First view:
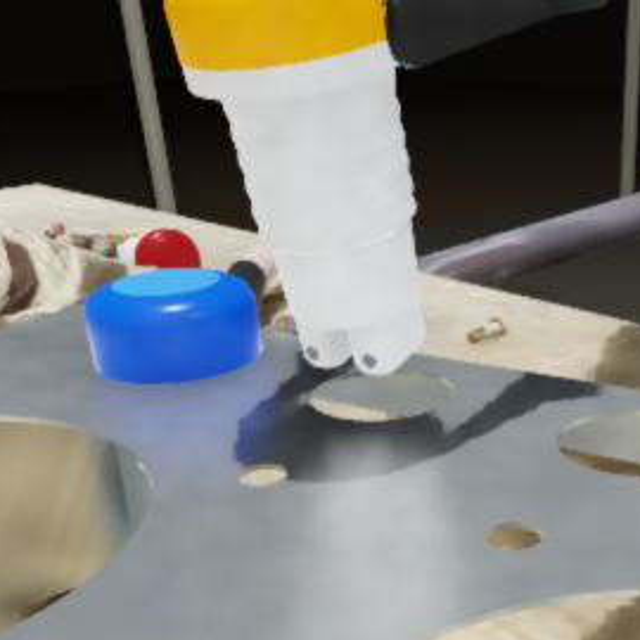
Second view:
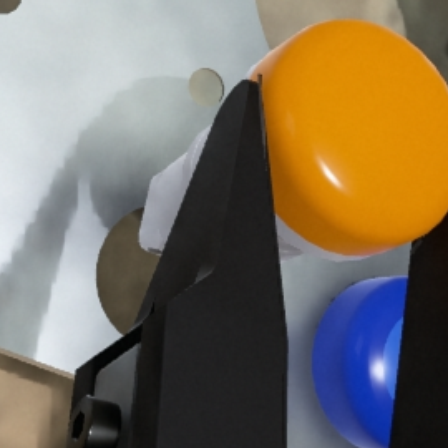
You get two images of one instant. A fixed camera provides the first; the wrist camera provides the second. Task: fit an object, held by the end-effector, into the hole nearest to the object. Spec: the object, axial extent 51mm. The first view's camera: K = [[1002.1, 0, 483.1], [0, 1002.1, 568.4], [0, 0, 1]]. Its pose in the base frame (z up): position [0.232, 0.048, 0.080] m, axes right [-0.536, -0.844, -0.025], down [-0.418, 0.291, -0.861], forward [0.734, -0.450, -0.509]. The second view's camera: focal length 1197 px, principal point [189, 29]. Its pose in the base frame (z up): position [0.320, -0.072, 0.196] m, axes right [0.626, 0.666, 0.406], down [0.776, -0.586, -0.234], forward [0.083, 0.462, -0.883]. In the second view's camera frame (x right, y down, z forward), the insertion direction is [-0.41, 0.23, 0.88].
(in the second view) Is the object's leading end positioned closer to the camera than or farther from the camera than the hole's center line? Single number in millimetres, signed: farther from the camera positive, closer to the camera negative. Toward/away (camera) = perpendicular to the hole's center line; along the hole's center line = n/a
1
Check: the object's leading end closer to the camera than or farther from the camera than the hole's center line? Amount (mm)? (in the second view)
1 mm farther
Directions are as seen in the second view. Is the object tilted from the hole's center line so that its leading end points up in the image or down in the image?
Down
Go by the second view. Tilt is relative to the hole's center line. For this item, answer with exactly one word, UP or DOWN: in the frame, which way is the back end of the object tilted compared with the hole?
UP
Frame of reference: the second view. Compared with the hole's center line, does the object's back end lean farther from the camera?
Yes
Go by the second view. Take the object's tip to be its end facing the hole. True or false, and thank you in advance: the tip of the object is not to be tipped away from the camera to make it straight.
False
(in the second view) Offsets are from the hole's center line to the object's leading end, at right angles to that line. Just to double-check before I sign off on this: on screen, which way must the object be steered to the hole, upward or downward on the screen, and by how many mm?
Downward, 6 mm
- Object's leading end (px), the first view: [368, 357]
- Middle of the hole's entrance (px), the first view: [382, 393]
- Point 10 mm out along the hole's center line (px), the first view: [376, 327]
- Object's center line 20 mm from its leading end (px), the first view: [337, 216]
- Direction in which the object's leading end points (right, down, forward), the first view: [0.13, 0.77, 0.63]
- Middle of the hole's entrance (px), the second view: [163, 276]
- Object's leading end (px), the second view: [181, 228]
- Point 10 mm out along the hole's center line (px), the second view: [190, 272]
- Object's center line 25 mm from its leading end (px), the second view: [270, 180]
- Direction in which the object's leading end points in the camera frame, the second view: [-0.47, 0.38, 0.80]
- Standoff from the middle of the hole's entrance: 8 mm
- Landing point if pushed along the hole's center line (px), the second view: [161, 232]
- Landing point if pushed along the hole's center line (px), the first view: [372, 409]
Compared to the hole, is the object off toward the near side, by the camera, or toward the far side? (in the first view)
Toward the near side, 6 mm.
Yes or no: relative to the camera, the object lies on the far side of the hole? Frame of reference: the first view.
No
